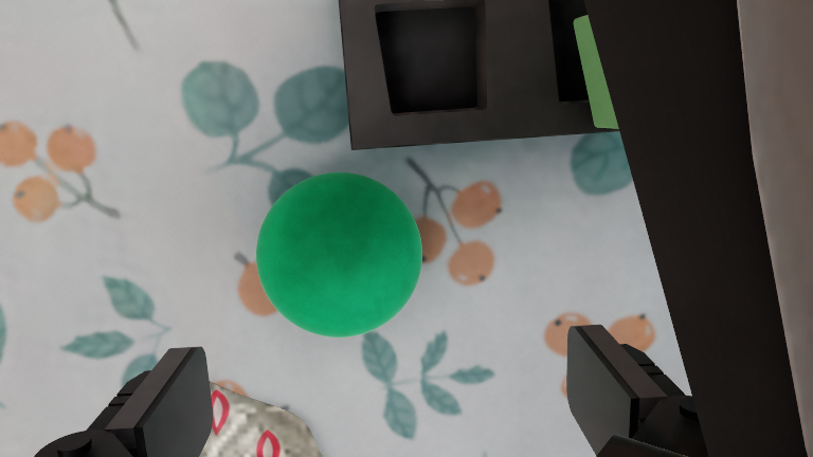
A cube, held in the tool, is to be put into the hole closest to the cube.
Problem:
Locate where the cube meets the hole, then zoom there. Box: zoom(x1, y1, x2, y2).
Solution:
zoom(480, 0, 750, 270)
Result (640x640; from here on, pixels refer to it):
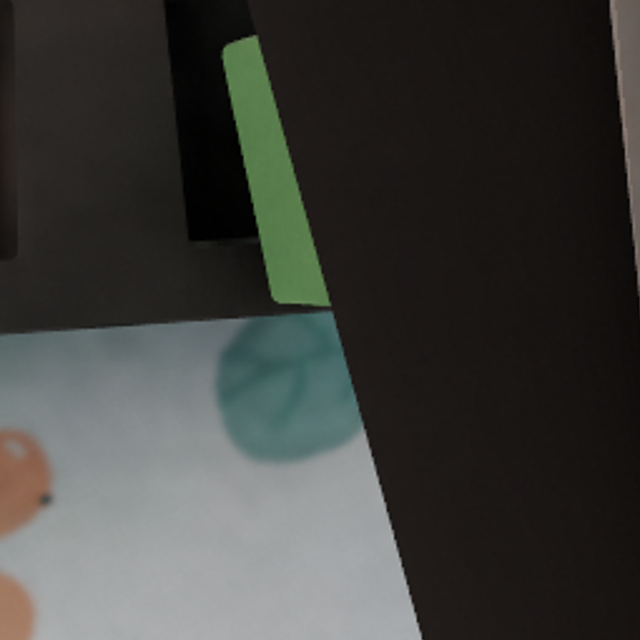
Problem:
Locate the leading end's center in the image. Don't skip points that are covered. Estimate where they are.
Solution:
[357, 157]
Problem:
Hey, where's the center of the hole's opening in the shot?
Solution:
[292, 110]
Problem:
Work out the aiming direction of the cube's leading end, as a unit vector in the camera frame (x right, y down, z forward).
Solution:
[-0.11, -0.18, 0.98]
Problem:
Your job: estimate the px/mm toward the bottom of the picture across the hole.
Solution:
6.9
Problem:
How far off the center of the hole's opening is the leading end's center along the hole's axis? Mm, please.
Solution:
7.9 mm
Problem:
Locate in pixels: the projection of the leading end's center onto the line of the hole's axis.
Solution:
[312, 107]
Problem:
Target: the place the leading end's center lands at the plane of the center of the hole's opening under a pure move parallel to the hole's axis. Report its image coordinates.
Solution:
[336, 158]
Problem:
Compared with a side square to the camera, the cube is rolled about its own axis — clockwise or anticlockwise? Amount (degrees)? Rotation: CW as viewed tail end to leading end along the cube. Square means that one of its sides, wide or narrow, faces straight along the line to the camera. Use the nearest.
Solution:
Anticlockwise, 1°
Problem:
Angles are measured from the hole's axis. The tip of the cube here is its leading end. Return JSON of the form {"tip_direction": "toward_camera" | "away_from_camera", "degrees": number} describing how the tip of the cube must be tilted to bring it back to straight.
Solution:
{"tip_direction": "away_from_camera", "degrees": 4}
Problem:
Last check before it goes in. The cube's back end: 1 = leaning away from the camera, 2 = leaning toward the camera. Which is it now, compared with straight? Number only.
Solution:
1
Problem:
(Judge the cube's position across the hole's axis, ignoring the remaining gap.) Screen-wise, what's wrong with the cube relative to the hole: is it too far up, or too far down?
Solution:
It's too far down on the screen.
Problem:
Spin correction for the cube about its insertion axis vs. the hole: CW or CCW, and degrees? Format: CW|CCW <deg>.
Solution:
CW 6
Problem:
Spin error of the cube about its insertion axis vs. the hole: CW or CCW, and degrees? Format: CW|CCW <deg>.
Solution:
CCW 6
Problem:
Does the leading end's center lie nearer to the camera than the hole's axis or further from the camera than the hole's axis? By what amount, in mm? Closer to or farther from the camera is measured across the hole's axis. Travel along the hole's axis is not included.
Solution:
Further, 6.3 mm
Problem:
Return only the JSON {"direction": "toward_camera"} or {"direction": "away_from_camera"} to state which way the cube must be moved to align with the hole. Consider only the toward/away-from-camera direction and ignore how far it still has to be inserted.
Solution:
{"direction": "toward_camera"}
